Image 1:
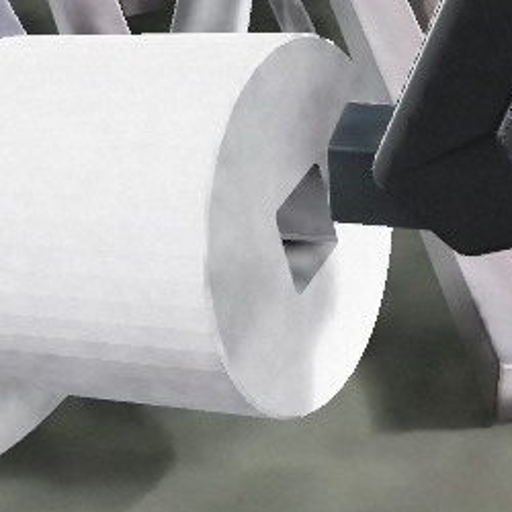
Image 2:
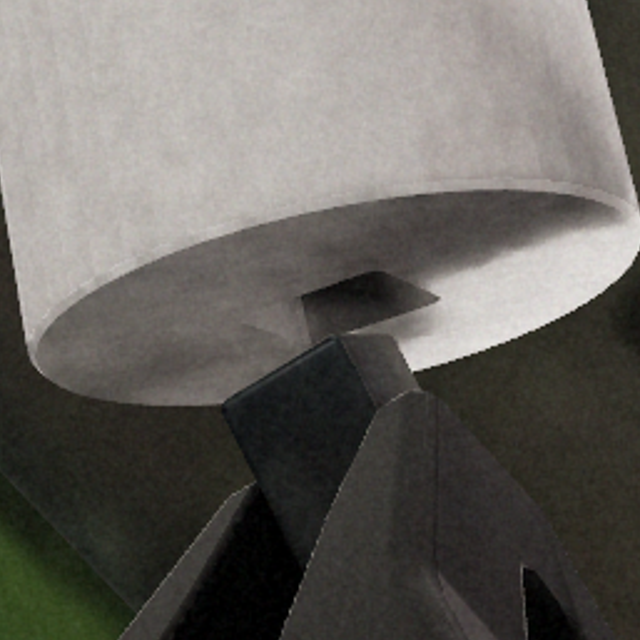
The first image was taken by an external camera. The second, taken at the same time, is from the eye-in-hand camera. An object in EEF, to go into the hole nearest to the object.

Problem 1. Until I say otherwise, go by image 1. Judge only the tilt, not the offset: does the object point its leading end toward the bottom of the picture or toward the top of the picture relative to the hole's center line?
up
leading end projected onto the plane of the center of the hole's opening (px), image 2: (288, 283)
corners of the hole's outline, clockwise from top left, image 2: (232, 319), (377, 268), (446, 299), (309, 345)
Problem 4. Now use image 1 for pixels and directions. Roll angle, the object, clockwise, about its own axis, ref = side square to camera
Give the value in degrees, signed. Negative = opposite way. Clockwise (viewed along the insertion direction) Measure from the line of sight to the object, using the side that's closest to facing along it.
-33
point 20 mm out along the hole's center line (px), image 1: (470, 237)
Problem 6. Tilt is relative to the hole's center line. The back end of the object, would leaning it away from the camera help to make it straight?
No
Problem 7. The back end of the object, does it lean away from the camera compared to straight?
Yes
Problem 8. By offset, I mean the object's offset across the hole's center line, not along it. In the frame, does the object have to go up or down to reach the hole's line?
It has to go down in the frame.
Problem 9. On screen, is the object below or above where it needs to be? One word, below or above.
above
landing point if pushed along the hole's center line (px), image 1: (291, 160)
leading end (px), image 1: (336, 161)
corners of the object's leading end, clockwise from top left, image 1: (344, 98), (348, 176), (328, 225), (324, 145)
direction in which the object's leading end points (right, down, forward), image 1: [-0.96, -0.11, 0.26]
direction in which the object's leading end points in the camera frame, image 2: [-0.46, -0.87, 0.19]
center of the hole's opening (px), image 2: (341, 309)
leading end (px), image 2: (304, 365)
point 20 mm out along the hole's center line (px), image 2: (400, 589)
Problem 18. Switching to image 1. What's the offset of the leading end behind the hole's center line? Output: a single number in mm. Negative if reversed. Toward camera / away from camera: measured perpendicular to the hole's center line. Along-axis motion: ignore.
-4.5
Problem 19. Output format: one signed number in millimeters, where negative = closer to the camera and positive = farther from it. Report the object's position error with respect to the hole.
-4.5
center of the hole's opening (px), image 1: (307, 229)
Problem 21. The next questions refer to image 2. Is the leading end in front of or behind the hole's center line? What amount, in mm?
in front, 8.2 mm
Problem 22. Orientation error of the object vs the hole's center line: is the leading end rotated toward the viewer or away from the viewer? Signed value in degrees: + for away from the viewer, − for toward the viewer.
-5
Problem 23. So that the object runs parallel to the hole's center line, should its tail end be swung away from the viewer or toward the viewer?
toward
